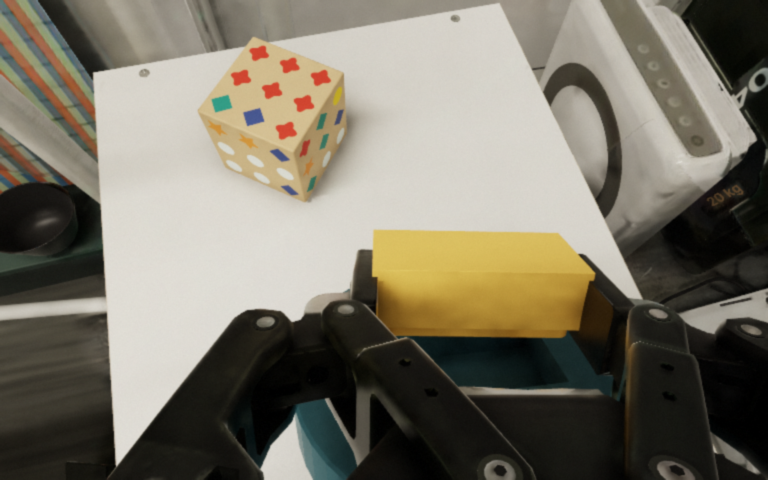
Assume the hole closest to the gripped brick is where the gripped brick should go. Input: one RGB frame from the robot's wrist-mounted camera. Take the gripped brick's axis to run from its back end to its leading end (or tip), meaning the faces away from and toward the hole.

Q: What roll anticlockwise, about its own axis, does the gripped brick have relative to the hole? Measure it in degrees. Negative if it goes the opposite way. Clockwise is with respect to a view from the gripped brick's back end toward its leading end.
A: -8
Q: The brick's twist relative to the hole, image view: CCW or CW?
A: CW
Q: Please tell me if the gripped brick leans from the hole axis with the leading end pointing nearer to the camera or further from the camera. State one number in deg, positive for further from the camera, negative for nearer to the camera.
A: -8
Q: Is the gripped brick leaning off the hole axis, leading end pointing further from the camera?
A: no
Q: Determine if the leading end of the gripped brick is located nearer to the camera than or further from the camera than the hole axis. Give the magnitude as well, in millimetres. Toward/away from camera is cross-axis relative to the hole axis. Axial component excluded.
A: nearer, 2.5 mm
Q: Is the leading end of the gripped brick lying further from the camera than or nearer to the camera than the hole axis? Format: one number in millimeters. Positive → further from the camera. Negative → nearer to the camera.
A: -2.5
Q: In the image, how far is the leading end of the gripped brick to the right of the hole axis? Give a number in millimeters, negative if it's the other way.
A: 0.0
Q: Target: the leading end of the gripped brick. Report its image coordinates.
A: (467, 315)
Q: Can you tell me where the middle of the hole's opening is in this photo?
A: (463, 358)
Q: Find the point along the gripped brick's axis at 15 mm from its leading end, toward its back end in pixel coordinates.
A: (471, 274)
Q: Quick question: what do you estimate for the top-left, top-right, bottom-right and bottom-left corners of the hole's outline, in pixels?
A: (368, 337), (530, 320), (569, 381), (380, 405)
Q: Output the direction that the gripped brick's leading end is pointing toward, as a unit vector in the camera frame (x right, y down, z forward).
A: [-0.02, 0.92, 0.38]
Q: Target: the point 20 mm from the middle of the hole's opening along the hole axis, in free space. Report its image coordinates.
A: (467, 314)
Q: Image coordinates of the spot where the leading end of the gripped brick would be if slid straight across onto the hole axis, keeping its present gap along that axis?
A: (468, 310)
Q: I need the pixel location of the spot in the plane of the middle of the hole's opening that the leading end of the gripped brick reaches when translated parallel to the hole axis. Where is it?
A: (462, 363)
